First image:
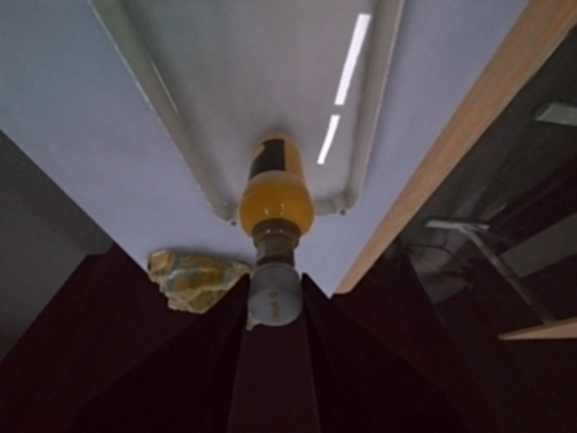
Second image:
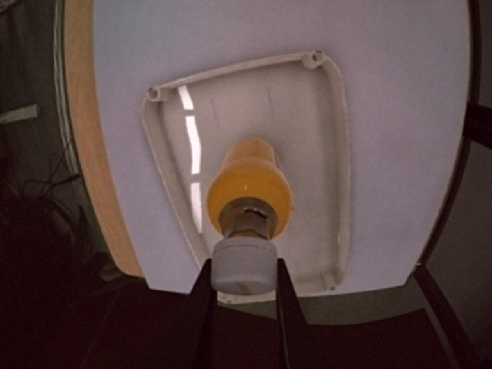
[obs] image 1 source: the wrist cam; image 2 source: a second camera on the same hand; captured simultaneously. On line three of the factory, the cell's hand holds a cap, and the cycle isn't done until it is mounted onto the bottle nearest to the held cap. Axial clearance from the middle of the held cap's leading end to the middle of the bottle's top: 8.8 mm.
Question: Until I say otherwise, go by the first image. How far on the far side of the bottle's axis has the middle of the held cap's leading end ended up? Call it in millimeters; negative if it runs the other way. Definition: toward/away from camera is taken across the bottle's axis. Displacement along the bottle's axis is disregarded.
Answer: 5.7
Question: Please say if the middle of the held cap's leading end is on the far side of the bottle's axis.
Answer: yes
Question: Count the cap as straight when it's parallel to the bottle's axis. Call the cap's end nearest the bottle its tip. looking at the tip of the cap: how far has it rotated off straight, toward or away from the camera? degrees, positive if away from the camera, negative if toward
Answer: +23.3°
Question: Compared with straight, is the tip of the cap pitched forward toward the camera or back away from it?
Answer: The tip is pitched back away from the camera.
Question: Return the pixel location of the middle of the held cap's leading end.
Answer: (275, 281)
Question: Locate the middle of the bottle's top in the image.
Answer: (276, 264)
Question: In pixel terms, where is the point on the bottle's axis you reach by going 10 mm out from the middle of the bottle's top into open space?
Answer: (275, 279)
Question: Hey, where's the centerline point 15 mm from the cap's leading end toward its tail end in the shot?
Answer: (275, 301)
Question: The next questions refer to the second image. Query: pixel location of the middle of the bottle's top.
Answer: (246, 248)
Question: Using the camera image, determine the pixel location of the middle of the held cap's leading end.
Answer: (245, 251)
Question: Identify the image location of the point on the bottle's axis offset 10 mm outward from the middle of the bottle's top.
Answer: (245, 261)
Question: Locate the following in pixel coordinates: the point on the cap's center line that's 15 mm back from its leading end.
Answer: (244, 280)
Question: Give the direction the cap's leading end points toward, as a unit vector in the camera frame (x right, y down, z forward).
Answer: [0.02, -0.75, 0.66]
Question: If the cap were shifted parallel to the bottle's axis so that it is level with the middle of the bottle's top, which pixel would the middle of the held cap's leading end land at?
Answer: (245, 239)
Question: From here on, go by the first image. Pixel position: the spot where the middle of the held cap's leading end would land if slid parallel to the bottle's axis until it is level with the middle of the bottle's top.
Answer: (276, 268)
